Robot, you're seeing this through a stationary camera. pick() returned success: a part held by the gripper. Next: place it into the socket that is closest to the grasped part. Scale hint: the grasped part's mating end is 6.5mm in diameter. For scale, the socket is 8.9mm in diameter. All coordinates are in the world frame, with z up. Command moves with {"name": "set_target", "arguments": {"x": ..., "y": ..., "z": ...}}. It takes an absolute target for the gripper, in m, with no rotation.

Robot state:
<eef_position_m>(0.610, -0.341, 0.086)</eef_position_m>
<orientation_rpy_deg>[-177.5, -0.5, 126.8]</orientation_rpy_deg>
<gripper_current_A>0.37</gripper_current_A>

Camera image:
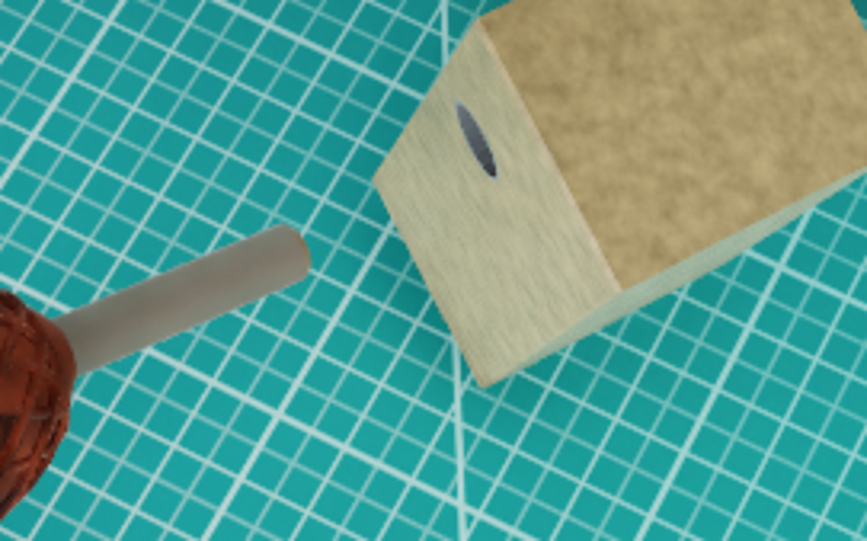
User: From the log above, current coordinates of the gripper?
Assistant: (0.610, -0.341, 0.086)
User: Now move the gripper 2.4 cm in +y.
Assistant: {"name": "set_target", "arguments": {"x": 0.610, "y": -0.317, "z": 0.086}}
